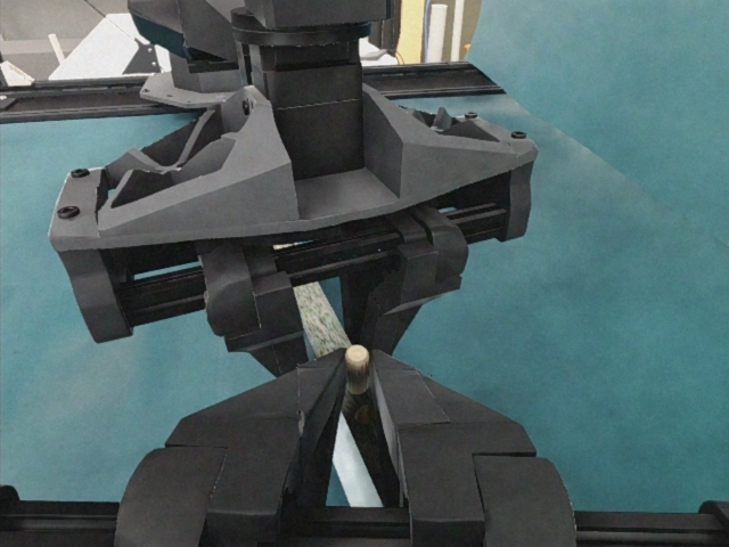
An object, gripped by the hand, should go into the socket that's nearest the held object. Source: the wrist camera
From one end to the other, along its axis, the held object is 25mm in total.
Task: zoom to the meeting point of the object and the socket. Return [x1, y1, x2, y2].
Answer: [280, 260, 450, 430]
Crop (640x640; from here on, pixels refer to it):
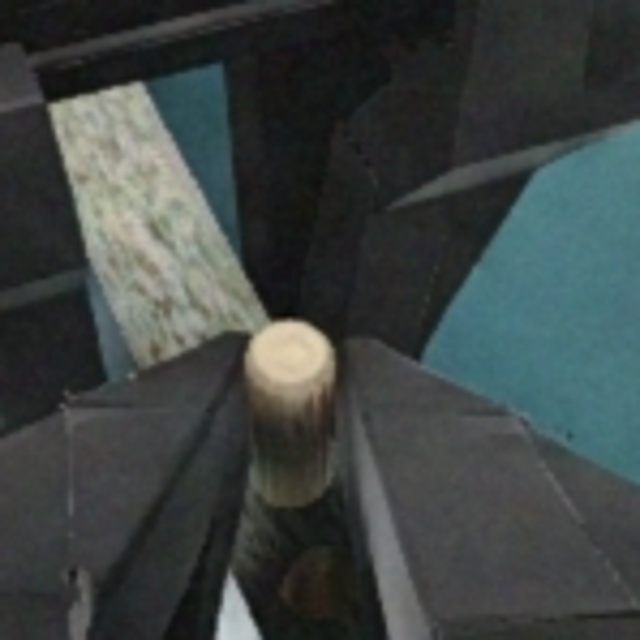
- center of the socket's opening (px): (323, 581)
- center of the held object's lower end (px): (290, 479)
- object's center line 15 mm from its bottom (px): (290, 404)
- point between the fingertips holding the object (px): (295, 348)
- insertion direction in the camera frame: [0.00, 0.81, 0.59]
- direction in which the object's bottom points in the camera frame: [-0.01, 0.64, 0.76]
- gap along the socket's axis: 3.2 mm
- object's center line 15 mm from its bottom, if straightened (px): (289, 372)
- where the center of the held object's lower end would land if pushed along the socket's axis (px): (291, 500)

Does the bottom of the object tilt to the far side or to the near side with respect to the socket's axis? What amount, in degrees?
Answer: 14° to the far side

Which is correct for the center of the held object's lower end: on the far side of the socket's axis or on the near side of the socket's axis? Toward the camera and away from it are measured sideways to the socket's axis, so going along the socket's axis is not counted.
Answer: far side
